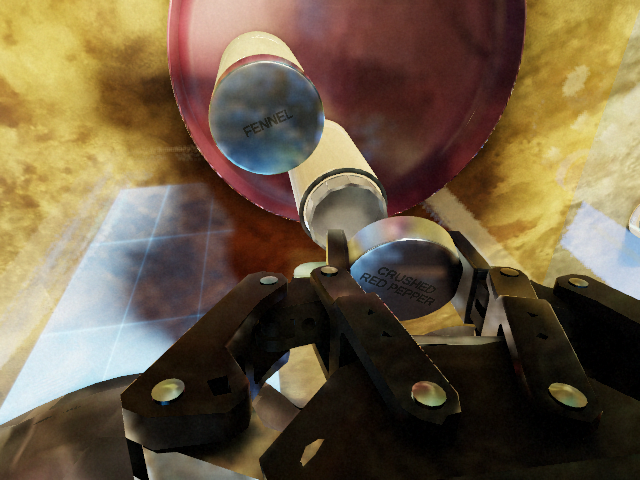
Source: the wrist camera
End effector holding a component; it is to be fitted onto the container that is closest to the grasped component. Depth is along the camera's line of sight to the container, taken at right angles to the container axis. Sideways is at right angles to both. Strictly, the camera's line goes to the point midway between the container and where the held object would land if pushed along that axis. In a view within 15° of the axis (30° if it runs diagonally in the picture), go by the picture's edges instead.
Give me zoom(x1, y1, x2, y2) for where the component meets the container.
zoom(250, 60, 510, 320)
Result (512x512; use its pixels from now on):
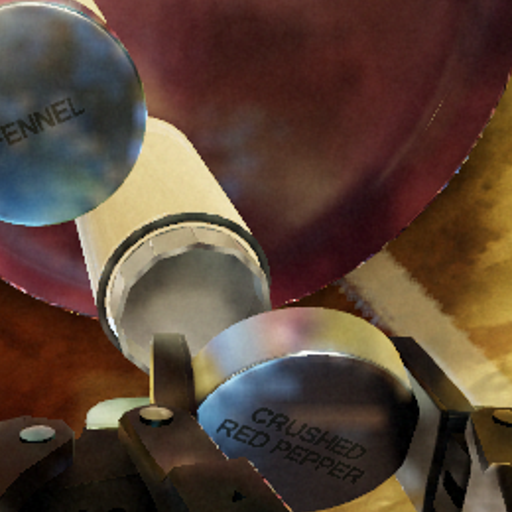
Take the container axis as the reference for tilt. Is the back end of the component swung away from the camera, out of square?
Yes
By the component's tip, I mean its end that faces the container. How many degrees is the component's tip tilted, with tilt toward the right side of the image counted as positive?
11°
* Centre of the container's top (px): (193, 316)
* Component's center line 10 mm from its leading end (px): (298, 431)
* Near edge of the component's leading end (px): (252, 315)
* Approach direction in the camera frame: [-0.16, -0.54, 0.83]
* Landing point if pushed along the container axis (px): (241, 305)
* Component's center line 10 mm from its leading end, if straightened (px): (307, 426)
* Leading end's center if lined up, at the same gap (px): (234, 408)
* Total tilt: 11 deg
